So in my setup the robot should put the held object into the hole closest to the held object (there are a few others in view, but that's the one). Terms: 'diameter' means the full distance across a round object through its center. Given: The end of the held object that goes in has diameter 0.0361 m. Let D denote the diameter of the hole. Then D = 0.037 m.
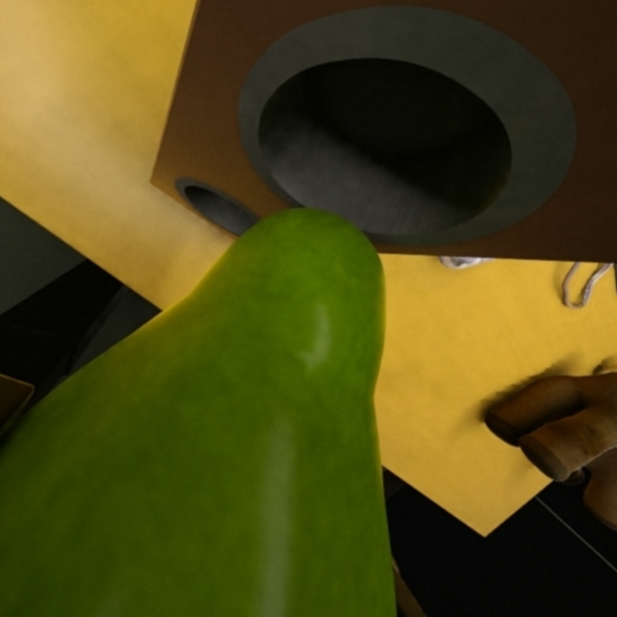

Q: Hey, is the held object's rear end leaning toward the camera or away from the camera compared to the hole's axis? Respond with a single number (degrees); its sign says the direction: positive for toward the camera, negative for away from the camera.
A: 0
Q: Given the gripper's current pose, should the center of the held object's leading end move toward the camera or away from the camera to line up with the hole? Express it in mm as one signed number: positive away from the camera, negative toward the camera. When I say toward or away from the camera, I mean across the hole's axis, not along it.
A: -13.4
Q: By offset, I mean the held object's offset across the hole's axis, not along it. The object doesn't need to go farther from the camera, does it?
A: No, it doesn't.
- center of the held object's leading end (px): [330, 223]
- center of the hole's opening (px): [353, 175]
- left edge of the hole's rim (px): [258, 140]
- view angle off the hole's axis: 53°
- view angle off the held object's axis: 64°
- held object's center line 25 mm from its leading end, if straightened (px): [278, 327]
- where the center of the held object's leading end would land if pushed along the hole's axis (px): [336, 211]
